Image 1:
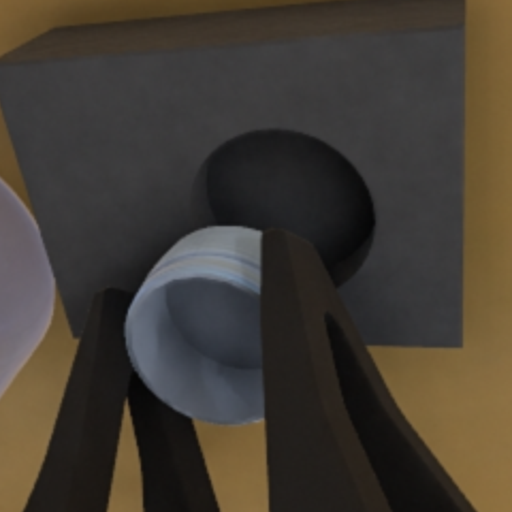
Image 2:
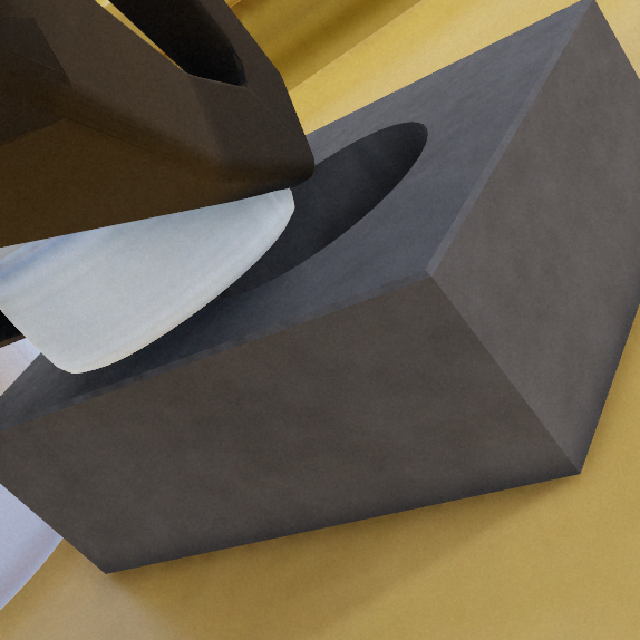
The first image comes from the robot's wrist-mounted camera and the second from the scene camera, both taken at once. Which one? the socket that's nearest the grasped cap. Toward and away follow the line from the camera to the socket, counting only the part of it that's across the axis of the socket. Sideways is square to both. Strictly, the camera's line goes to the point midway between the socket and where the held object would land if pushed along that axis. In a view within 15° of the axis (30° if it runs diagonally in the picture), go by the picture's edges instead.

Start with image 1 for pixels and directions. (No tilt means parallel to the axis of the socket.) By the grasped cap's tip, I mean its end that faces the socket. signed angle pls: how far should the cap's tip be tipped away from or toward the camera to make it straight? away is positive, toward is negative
-2.4°
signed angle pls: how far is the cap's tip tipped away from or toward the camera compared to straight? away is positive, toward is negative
+2.4°
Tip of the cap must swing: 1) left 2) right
1
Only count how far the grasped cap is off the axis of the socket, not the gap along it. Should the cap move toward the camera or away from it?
toward
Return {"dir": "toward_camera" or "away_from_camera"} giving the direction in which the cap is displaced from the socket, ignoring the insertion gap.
{"dir": "away_from_camera"}
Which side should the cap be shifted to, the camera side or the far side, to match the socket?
The camera side, 18.2 mm.
